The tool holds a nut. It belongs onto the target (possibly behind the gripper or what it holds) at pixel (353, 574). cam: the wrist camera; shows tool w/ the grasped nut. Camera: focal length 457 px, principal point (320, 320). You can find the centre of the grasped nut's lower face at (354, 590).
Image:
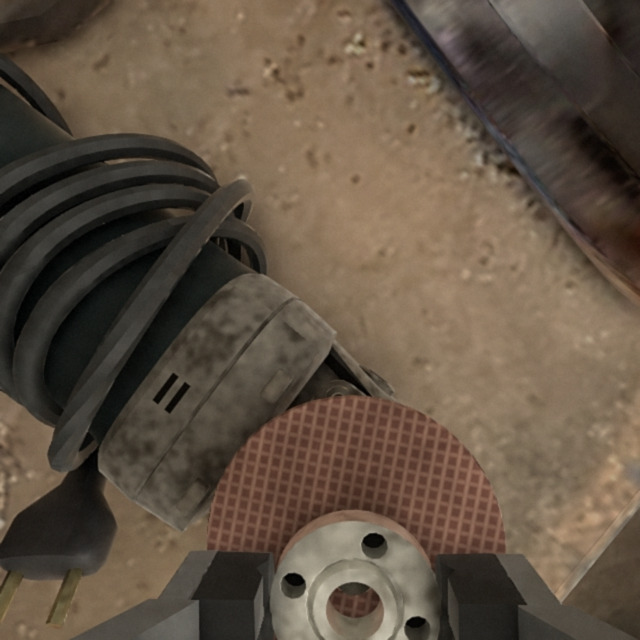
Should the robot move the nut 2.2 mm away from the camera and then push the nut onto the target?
Not yet. That move goes the wrong way. Move the nut 2.2 mm toward the camera. Then push it straight on.
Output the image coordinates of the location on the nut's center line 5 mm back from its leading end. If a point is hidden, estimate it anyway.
(354, 607)
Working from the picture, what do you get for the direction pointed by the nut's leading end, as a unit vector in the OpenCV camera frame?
[0.06, 0.01, 1.00]
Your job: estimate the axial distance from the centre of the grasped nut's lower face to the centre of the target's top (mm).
1.4 mm
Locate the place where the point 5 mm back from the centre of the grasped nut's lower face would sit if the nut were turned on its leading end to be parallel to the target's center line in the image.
(354, 607)
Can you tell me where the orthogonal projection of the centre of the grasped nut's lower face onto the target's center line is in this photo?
(353, 578)
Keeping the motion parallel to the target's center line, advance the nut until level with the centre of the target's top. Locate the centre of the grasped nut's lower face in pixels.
(354, 586)
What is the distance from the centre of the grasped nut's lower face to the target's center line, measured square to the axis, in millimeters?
2.2 mm
